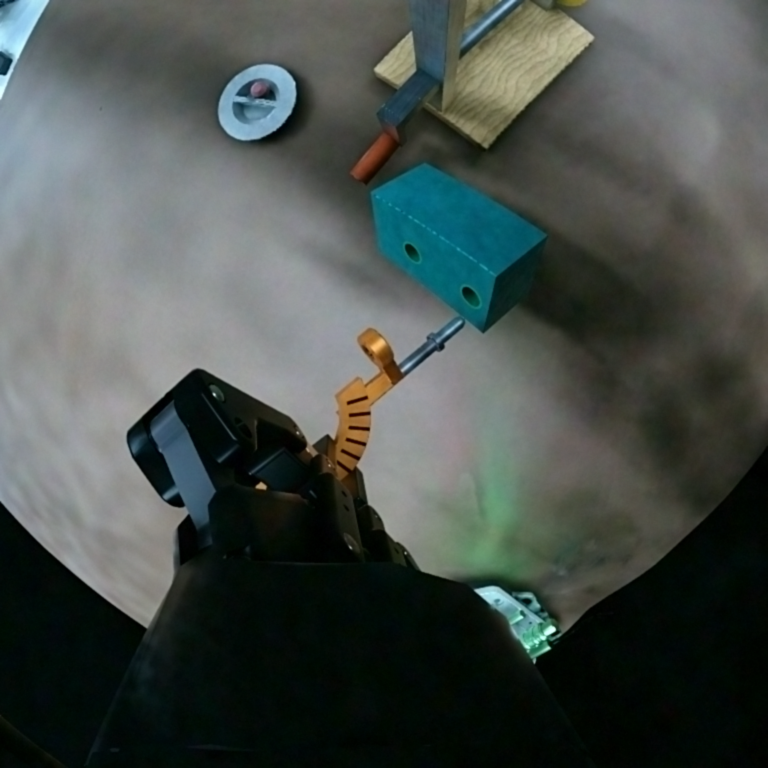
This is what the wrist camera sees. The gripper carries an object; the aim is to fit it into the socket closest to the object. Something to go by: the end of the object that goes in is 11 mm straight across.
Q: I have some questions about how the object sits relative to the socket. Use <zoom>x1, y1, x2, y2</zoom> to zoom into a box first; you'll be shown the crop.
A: <zoom>400, 260, 510, 370</zoom>
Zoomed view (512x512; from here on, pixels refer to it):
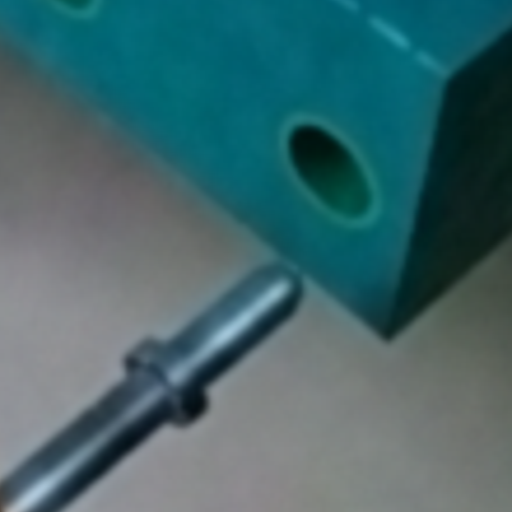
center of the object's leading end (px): x=290, y=278
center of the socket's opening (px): x=329, y=171
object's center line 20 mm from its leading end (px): x=167, y=381
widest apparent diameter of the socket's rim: 111 px
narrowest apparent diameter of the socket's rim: 56 px
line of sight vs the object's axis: 66°
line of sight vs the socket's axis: 59°
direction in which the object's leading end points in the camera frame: [0.76, -0.64, 0.15]
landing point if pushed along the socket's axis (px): x=358, y=221
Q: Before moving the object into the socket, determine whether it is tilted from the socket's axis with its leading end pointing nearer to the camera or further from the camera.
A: nearer
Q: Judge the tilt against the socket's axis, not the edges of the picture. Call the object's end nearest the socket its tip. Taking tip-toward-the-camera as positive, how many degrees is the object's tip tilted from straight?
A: 3 degrees
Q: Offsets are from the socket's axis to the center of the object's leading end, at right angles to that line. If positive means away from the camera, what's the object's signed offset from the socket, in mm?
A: +2.3 mm
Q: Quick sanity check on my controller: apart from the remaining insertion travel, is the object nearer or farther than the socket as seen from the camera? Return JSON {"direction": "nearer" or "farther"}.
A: {"direction": "farther"}
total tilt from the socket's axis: 4°
